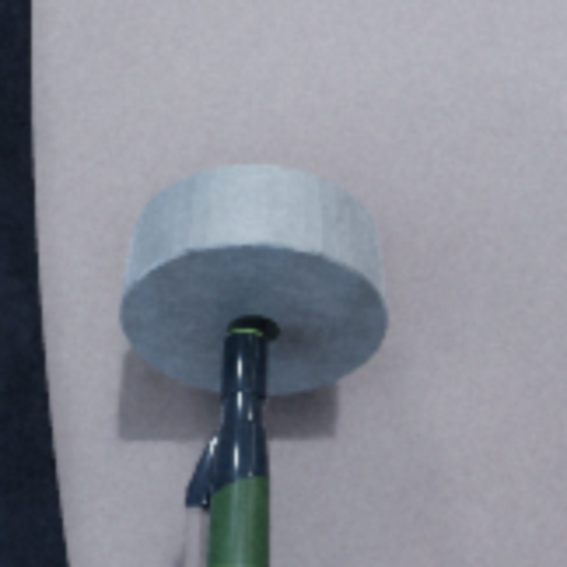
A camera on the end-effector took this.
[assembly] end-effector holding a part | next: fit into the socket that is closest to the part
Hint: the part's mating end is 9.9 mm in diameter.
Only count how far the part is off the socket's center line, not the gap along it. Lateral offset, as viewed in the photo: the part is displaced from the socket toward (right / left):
Left
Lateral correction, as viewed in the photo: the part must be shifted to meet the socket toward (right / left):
Right
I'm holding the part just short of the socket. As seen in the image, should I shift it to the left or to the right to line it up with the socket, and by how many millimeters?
To the right, 1.5 mm
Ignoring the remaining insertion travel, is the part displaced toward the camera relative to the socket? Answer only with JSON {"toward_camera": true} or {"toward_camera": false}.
{"toward_camera": false}
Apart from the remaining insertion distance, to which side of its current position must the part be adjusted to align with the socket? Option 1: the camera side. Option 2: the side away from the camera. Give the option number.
1
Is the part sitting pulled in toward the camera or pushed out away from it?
Pushed out away from the camera, 2.0 mm.
